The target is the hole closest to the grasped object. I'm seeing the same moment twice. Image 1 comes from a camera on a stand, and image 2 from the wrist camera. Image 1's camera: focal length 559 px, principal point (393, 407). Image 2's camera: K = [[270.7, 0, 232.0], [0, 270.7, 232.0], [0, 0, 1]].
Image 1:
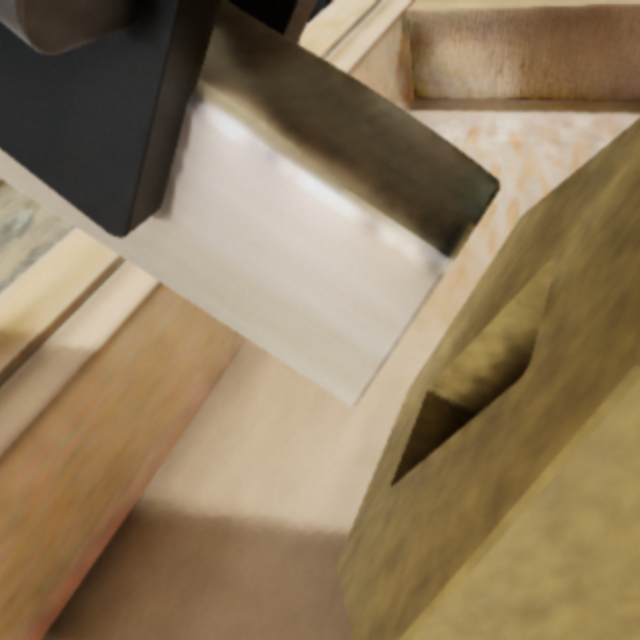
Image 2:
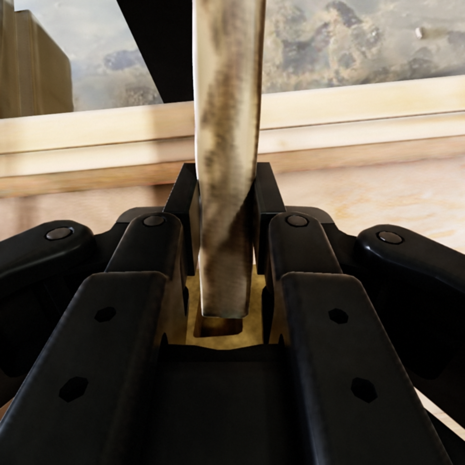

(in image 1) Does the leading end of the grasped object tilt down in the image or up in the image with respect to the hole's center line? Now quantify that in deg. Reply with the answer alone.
4° down

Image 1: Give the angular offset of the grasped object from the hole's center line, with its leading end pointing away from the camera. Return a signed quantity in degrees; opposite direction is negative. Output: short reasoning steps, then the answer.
Leading end at (422, 305)
30 mm back along its center line: (237, 181)
If it were straight, that would be at (224, 190)
The difference has a component of 6.4 px farther from the camera
At about 2.19 px/mm, that's 6.4 / 2.19 = 2.9 mm
Its rear end leans asin(2.9 / 30) = 6° that way, so its leading end points closer to the camera
So: -6

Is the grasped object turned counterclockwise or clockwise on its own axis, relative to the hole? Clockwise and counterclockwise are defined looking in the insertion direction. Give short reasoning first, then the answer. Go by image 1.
Across its leading end, its midline runs from (392, 353) to (449, 263)
Matched to the hole, that would run from (393, 351) to (448, 266)
So it's rolled about 3° clockwise
So: Clockwise

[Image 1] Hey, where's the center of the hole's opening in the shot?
(464, 382)

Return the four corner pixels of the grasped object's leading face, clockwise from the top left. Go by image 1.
(512, 169), (450, 267), (353, 410), (406, 328)

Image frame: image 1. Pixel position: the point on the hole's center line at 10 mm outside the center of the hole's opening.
(403, 348)

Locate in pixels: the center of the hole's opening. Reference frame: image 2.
(219, 305)

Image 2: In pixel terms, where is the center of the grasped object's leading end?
(228, 291)

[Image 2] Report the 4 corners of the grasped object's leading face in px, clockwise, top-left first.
(211, 270), (249, 271), (250, 320), (199, 317)

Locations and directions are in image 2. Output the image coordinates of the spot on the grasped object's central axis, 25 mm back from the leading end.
(229, 240)

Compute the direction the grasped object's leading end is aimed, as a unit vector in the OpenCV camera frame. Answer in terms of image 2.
[-0.02, 0.92, 0.38]

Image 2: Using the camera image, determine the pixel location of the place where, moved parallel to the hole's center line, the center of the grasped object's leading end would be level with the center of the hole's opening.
(230, 310)

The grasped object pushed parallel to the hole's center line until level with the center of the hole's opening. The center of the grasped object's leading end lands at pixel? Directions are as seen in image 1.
(486, 343)

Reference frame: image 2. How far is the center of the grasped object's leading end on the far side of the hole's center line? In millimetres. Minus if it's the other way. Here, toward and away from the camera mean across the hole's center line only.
-4.3

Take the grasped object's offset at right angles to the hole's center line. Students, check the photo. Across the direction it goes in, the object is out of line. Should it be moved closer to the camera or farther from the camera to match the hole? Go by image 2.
Farther
